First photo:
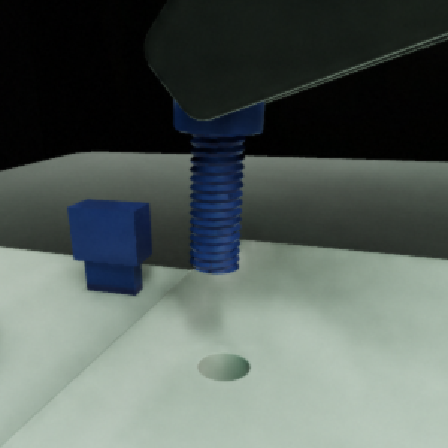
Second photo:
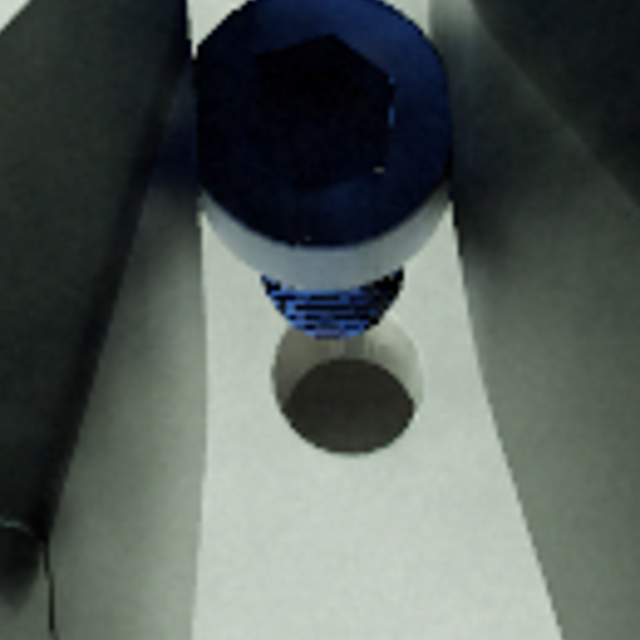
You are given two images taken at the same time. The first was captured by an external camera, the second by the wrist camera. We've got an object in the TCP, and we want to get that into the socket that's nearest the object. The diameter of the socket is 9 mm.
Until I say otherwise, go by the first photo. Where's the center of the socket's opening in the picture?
[223, 365]
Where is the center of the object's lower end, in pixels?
[214, 265]
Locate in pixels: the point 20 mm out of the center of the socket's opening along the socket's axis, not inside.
[225, 256]
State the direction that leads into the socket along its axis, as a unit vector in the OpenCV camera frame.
[0.00, 0.91, 0.40]
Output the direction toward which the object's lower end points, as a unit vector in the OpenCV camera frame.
[-0.03, 0.91, 0.41]
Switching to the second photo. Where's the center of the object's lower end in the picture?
[331, 264]
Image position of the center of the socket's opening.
[347, 377]
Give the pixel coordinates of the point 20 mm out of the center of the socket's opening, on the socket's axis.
[342, 289]
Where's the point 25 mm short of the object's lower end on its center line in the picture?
[318, 129]
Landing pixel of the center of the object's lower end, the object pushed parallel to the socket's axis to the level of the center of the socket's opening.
[337, 348]
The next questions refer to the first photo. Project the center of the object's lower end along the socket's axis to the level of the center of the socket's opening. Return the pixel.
[213, 367]
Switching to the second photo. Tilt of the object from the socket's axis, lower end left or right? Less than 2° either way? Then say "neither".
neither
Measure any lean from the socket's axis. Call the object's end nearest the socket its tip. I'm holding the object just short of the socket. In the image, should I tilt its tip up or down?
Down
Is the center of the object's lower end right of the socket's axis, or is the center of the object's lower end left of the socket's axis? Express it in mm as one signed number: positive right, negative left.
-1
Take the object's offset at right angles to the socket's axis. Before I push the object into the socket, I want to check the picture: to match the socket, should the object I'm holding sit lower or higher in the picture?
lower
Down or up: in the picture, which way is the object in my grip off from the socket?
up
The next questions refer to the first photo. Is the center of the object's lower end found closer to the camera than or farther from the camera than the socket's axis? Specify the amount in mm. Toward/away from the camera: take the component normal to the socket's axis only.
0 mm
